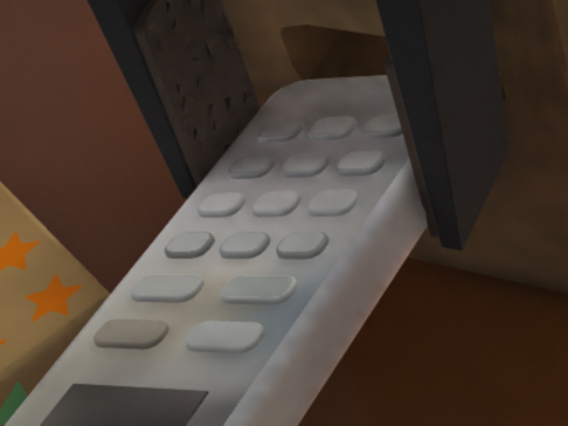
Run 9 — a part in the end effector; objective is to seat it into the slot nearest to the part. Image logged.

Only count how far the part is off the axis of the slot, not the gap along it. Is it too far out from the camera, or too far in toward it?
Too far out from the camera, 4 mm.
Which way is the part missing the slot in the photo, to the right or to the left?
It's missing it to the right.
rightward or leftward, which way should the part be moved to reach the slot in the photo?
leftward
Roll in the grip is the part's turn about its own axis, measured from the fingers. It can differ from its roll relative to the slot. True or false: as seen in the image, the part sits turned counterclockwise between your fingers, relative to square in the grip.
True
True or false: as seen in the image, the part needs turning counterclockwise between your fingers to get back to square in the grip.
False
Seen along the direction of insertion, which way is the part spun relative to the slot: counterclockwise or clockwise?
It's spun counterclockwise.
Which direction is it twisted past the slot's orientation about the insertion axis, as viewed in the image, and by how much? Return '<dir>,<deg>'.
counterclockwise,9
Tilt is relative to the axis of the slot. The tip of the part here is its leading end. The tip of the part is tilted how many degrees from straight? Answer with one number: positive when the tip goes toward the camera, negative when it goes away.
-13°
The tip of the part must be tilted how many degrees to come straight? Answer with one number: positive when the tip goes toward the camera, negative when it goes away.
+13°
